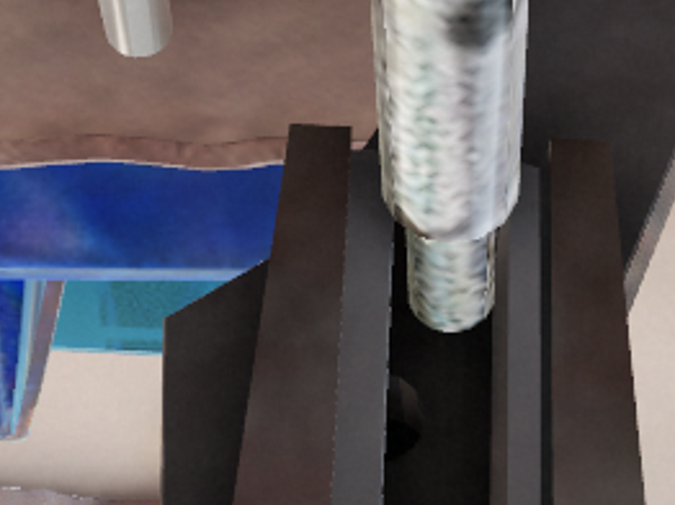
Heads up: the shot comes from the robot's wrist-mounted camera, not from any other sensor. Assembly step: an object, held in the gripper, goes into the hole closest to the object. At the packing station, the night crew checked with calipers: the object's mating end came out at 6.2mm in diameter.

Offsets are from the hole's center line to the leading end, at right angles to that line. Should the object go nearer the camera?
Yes
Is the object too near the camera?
No
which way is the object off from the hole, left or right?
right
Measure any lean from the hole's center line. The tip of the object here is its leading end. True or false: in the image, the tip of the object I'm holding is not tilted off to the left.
False
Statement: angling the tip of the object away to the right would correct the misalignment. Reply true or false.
true
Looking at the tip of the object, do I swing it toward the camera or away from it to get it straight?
Away
